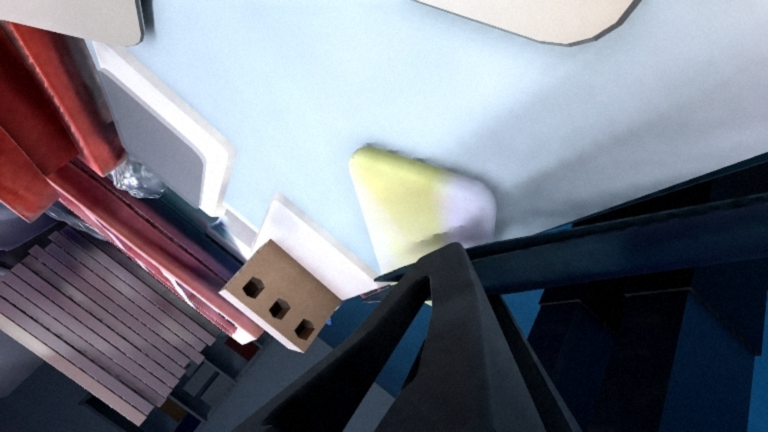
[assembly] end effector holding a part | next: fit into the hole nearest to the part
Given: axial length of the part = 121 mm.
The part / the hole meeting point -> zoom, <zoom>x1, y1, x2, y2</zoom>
<zoom>220, 220, 430, 430</zoom>
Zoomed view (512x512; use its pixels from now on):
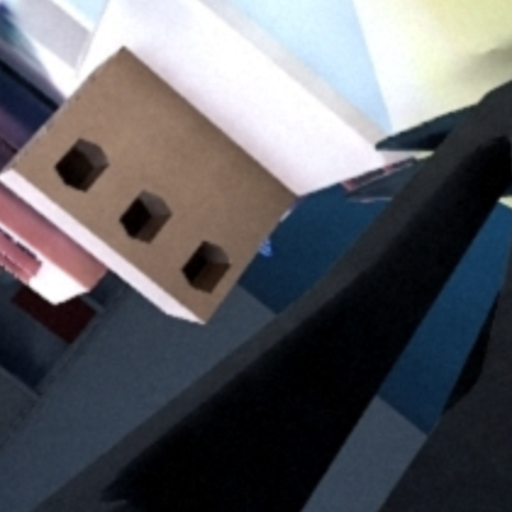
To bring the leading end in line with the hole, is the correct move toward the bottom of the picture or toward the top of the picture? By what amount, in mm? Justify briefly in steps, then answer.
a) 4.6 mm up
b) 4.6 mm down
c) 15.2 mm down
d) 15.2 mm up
Leading end at [362, 170], hole at [145, 217]
Gap along the axis ≈ 140.8 mm
Pushed straight in, it lands at [143, 200]
Its miss has a component of 17.0 px toward the top of the picture
Scale that way ≈ 3.72 px/mm
Offset = 17.0 / 3.72 = 4.6 mm
Final answer: b
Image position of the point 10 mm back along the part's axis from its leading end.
[405, 163]
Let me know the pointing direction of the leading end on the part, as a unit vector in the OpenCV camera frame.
[-0.64, 0.24, 0.73]
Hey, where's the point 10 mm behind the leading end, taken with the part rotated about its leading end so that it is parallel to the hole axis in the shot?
[393, 166]
